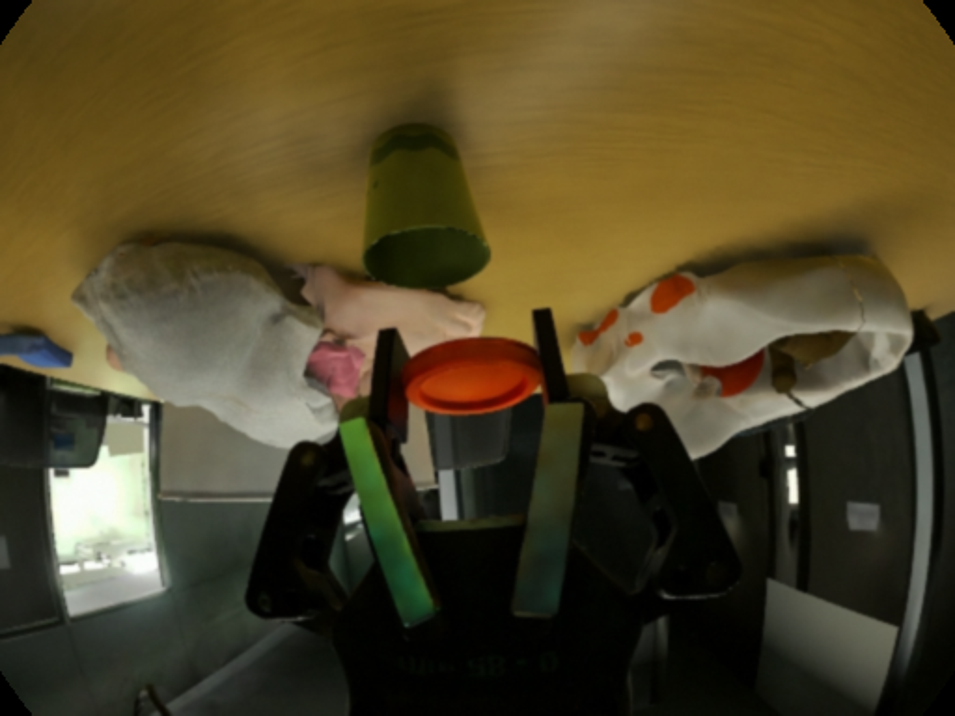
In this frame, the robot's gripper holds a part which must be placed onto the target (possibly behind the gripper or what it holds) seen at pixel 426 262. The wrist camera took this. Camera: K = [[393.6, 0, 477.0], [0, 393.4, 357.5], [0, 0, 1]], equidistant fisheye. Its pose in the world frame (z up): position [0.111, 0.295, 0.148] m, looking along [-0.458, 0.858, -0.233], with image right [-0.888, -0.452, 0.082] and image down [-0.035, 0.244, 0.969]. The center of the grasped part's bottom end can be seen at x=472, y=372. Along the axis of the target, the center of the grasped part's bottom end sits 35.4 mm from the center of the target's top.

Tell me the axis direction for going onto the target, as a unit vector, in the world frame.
[0.00, 0.00, -1.00]
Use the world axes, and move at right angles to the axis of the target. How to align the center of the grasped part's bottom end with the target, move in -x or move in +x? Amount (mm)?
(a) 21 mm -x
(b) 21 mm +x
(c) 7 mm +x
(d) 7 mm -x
b
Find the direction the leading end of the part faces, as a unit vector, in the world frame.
[-0.09, 0.22, -0.97]
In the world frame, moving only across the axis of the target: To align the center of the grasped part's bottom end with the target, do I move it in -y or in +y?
-y
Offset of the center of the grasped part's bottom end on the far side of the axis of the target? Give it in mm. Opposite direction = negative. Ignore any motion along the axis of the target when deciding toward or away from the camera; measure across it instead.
20
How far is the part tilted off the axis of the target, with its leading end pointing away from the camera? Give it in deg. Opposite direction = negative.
14
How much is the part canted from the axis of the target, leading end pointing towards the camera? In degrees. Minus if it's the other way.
-14
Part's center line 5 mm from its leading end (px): x=473, y=385
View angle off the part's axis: 65°
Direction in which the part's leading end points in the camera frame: [-0.10, -0.88, 0.46]
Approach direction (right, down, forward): [-0.08, -0.97, 0.23]
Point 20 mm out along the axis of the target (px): x=428, y=316
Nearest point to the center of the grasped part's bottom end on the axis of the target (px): x=430, y=362
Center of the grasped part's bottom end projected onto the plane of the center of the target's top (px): x=465, y=283
